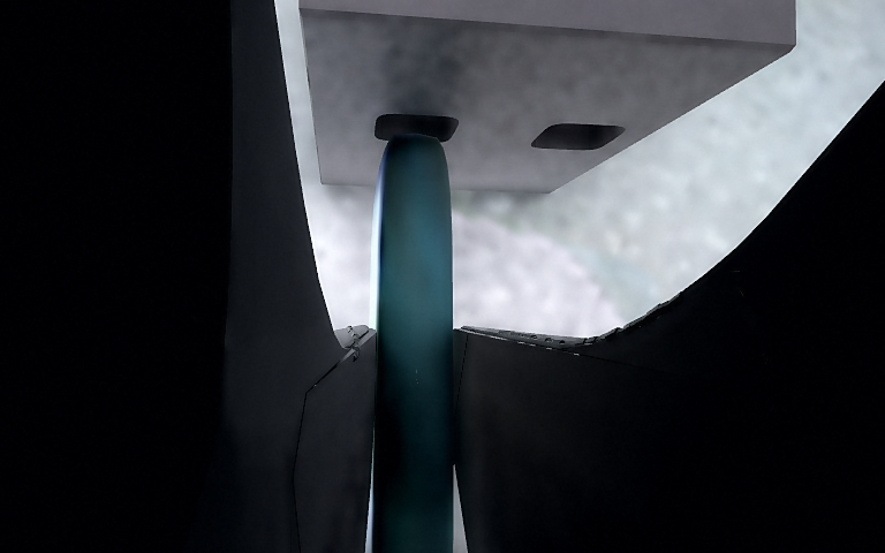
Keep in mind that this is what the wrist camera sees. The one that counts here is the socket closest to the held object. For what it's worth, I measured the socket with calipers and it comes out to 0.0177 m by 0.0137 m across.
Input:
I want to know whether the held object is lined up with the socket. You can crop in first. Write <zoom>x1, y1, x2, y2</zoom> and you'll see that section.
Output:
<zoom>170, 13, 710, 553</zoom>
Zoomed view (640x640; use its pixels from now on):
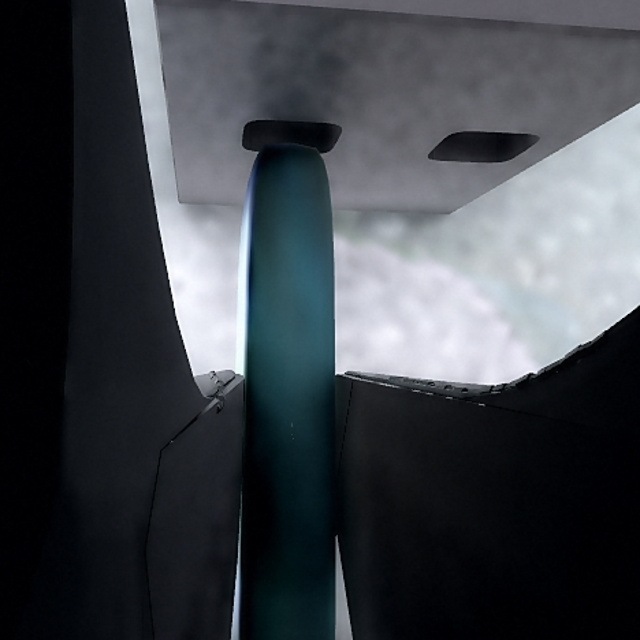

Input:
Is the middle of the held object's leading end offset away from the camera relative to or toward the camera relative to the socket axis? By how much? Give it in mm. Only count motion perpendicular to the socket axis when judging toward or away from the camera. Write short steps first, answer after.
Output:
Leading end at (285, 152), socket at (290, 138)
Gap along the axis ≈ 0.6 mm
Pushed straight in, it lands at (286, 148)
Its miss has a component of 10.2 px away from the camera
Scale that way ≈ 1.73 px/mm
Offset = 10.2 / 1.73 = 5.9 mm
Answer: Away, 5.9 mm

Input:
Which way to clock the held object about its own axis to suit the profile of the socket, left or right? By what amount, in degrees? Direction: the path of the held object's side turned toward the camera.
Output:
Left, 4°

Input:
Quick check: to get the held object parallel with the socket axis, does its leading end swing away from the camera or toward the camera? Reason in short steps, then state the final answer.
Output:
If it were straight, the held object would be seen about 76° from end-on
It's seen about 66° from end-on
Its tail end leans 76 - 66 = 10° toward the camera, so its leading end points away from the camera
Answer: Toward

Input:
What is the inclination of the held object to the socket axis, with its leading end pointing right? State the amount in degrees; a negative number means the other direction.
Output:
0

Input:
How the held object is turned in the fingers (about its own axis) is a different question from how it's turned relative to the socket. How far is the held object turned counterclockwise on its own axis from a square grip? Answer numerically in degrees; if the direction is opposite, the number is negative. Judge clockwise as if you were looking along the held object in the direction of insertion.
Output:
-6
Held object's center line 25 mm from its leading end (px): (284, 314)
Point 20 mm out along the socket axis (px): (287, 276)
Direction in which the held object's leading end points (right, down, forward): [0.00, -0.97, 0.23]
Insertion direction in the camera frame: [0.01, -1.00, 0.06]
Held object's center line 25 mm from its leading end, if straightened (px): (283, 318)
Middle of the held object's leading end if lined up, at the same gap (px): (290, 142)
